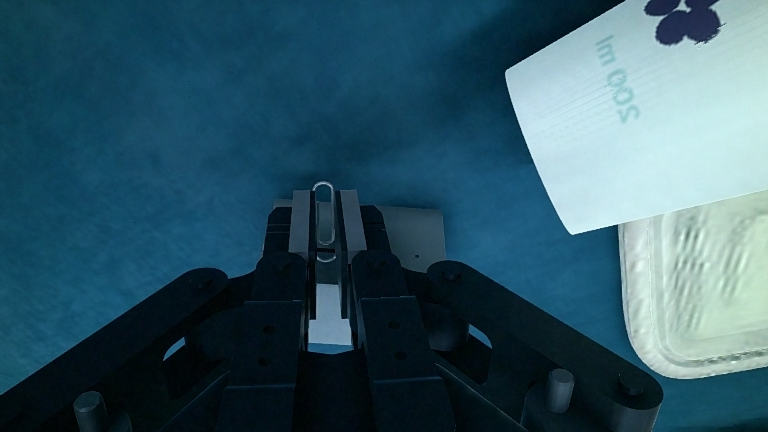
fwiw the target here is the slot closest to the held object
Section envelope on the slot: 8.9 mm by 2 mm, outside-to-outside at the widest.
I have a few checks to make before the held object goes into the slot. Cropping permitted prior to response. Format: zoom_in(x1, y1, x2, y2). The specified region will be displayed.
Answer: zoom_in(250, 190, 390, 330)
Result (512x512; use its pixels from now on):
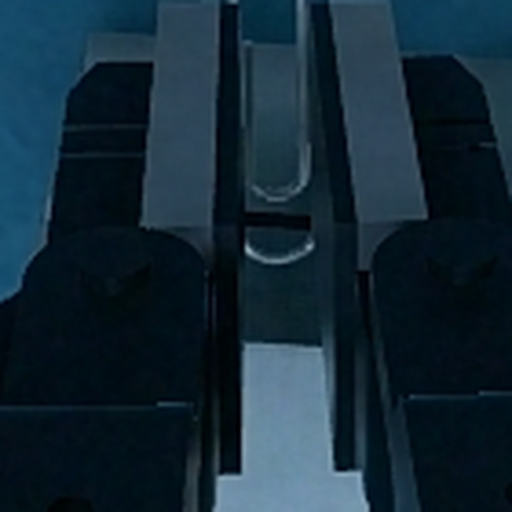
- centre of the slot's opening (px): (278, 220)
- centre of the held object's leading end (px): (278, 263)
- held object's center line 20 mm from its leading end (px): (274, 61)
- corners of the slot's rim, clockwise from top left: (231, 210), (327, 216), (325, 231), (228, 224)
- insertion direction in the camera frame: [-0.07, 0.78, 0.62]
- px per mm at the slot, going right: 10.9
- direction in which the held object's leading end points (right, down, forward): [-0.03, 0.89, 0.46]
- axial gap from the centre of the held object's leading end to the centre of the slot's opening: 2.1 mm
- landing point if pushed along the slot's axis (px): (277, 280)
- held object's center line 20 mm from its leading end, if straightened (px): (281, 87)
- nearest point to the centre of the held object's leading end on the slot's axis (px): (278, 203)

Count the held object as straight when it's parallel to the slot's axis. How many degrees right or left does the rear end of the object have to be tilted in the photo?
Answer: 2° right.

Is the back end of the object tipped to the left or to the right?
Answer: left

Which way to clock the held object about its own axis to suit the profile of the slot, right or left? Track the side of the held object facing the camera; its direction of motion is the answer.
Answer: left

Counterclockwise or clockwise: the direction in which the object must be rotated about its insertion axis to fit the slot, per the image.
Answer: clockwise

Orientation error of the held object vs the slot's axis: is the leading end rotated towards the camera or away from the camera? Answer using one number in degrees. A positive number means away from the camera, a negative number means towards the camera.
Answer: -12

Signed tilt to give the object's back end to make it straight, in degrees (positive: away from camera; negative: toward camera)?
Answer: -12°

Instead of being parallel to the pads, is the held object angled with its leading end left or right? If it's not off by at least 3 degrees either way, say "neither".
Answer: neither

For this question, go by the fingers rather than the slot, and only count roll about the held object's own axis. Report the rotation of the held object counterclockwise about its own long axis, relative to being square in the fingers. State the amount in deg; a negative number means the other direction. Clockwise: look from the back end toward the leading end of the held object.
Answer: 2

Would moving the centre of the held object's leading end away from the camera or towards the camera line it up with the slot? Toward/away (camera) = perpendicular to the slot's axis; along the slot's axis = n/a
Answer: away

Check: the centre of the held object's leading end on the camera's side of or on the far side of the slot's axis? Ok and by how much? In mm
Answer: camera's side, 8.0 mm
